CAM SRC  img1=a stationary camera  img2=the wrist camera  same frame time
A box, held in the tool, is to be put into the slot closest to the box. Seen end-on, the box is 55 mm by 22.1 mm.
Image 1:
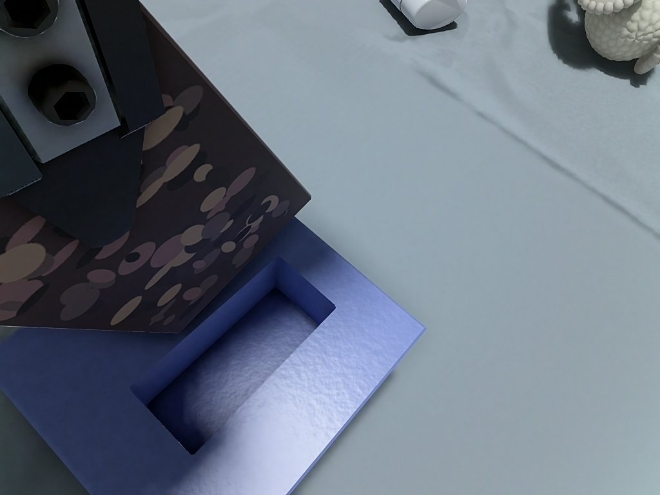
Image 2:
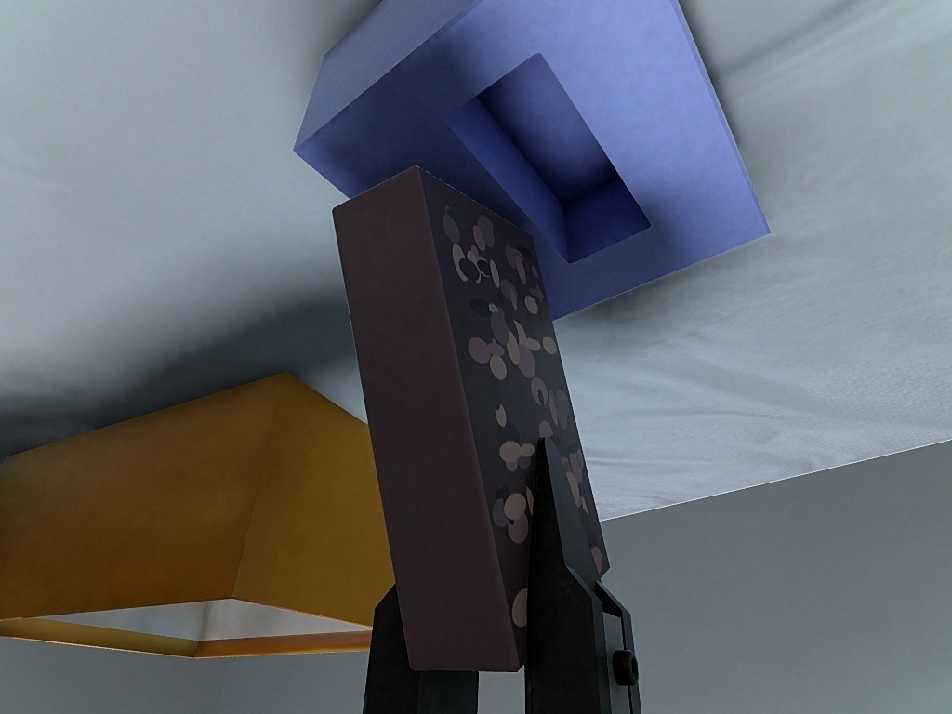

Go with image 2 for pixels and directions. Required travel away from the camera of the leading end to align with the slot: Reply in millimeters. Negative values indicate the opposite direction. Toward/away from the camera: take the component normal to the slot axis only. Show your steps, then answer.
Image 2: leading end at x=445, y=223, slot at x=557, y=178
Image 1: leading end at x=222, y=240, slot at x=239, y=344
Let g be the gap along the axis, d the offset away from image 2's camera, and s the offset to the right in image 2
s ≈ -27.2 mm
In image 2 it looks 6.4 mm out along the axis: 0.63 g + 0.77 d + 0.12 s = 6.4
In image 1 it looks -2.8 mm across the axis (right is positive): -1.0 d + 0.09 s = -2.8
Solving: g = 14.9 mm, d = 0.4 mm
So: -0.4

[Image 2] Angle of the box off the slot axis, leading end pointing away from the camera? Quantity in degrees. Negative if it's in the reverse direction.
-25

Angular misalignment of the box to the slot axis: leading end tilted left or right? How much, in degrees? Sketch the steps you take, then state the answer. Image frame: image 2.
Leading end at x=445, y=223
50 mm back along its center line: x=489, y=430
If it were straight, that would be at x=431, y=409
The difference has a component of 49.1 px right
At about 4.85 px/mm, that's 49.1 / 4.85 = 10.1 mm
Its tail end leans asin(10.1 / 50) = 12° that way, so its leading end points left
So: 12 degrees left

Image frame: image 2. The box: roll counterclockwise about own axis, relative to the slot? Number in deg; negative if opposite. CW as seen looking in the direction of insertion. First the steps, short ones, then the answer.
Across its leading end, its midline runs from x=409, y=239 to x=485, y=205
Matched to the slot, that would run from x=411, y=240 to x=483, y=204
So it's rolled about 5° clockwise
So: -5
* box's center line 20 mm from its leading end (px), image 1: x=188, y=224
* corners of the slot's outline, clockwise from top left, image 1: x=128, y=388, x=278, y=255, x=337, y=306, x=191, y=456
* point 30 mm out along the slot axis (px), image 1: x=237, y=306
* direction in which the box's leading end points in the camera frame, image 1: [0.22, 0.19, 0.96]
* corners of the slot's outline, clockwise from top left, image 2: x=442, y=119, x=539, y=50, x=652, y=226, x=569, y=264
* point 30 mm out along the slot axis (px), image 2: x=565, y=267
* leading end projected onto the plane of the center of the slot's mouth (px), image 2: x=449, y=182
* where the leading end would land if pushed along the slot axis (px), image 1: x=224, y=263
